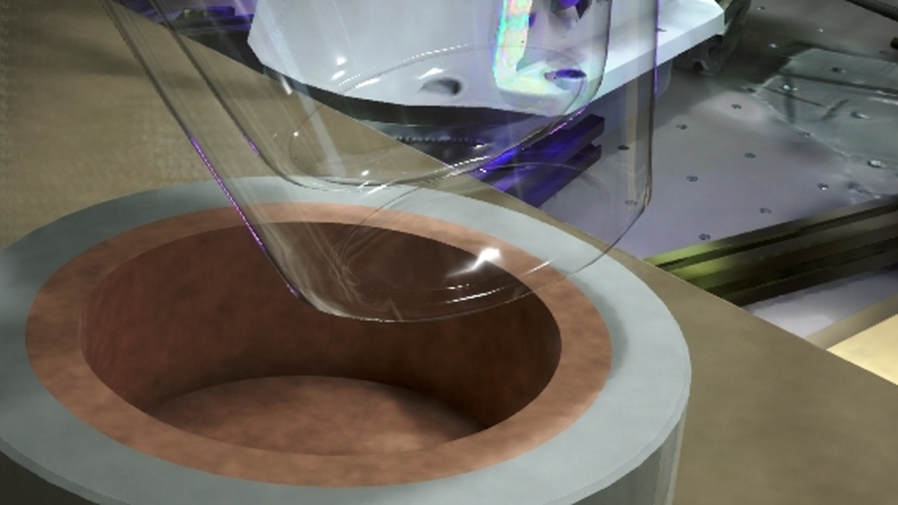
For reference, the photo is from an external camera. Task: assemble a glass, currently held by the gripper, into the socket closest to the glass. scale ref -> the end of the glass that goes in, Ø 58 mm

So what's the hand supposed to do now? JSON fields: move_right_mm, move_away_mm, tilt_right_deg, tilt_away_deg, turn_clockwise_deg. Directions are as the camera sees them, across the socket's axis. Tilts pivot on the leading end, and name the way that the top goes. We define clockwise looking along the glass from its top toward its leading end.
{"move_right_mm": -17.4, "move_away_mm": -5.1, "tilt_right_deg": 18, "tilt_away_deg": 0, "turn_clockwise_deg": 0}
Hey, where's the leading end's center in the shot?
[469, 234]
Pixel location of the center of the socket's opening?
[322, 325]
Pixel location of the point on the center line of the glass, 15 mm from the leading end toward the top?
[439, 125]
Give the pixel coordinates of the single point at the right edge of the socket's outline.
[561, 341]
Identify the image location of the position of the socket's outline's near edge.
[305, 455]
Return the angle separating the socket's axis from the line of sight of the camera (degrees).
61.3
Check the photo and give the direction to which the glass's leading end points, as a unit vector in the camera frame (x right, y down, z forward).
[0.23, 0.85, 0.47]
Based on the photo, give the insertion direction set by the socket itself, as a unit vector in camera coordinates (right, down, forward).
[-0.08, 0.87, 0.48]
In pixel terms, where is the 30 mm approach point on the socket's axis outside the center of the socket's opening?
[332, 101]
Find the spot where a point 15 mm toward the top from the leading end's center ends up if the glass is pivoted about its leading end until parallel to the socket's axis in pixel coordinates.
[478, 122]
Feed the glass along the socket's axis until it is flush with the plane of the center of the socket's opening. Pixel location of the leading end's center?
[462, 315]
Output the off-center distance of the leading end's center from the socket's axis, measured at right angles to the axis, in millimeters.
18.1
